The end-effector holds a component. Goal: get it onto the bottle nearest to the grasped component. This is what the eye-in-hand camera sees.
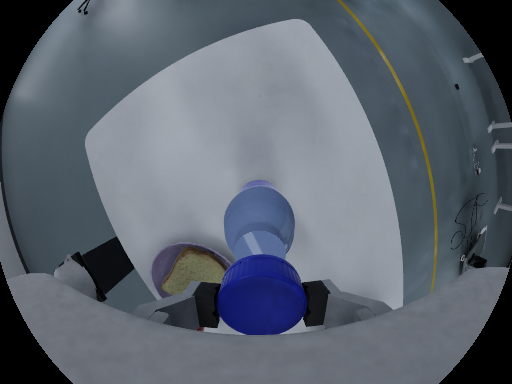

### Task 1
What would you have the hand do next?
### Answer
Tilt the component's rear end 2 deg further from the camera, pivoting on its leading end. Shift the component 3.8 mm nearer to the camera. Then push it straight on.

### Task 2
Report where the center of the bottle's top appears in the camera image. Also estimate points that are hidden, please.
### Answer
(260, 254)

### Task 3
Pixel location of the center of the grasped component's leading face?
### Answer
(261, 288)

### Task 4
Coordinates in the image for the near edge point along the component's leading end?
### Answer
(259, 253)

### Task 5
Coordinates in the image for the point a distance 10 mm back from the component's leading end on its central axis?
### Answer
(261, 300)

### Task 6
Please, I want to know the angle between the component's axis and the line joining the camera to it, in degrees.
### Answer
35 deg

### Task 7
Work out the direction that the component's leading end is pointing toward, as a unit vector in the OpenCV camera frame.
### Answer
[0.02, -0.09, 1.00]

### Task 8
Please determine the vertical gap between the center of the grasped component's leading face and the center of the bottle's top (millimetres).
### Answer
32.3 mm

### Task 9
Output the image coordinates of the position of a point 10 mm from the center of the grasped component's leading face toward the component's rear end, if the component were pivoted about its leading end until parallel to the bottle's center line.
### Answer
(261, 300)

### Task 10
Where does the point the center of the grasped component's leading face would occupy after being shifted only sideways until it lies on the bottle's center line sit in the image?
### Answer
(261, 282)

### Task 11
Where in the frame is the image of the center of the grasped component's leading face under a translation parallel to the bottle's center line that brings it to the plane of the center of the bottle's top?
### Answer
(260, 259)
